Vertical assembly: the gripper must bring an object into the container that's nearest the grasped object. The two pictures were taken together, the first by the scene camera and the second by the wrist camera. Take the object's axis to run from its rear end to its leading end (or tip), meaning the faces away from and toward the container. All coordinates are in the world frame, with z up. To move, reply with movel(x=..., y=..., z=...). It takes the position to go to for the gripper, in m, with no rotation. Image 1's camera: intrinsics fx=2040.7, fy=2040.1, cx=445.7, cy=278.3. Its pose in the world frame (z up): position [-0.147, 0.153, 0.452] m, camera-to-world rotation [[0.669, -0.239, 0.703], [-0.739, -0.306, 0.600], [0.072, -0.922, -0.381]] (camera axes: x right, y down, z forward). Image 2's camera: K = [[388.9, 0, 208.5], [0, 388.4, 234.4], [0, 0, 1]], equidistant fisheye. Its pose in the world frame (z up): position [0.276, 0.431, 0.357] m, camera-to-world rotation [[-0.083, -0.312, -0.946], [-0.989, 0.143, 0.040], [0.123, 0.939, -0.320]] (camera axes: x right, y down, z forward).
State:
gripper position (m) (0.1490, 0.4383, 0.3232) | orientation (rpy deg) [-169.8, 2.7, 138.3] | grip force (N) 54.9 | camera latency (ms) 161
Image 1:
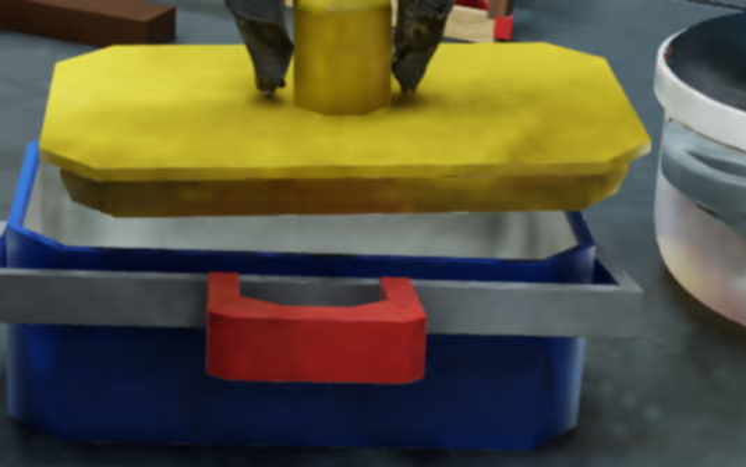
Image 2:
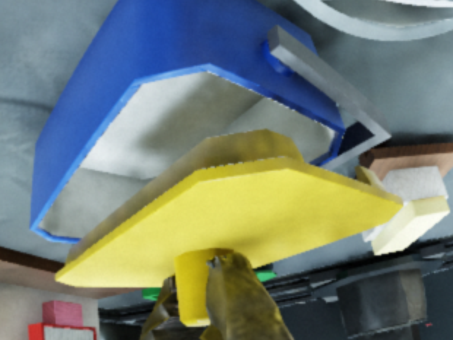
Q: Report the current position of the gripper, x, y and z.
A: (0.1490, 0.4383, 0.3232)

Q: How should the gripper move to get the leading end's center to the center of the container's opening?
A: movel(x=0.1493, y=0.4500, z=0.3118)
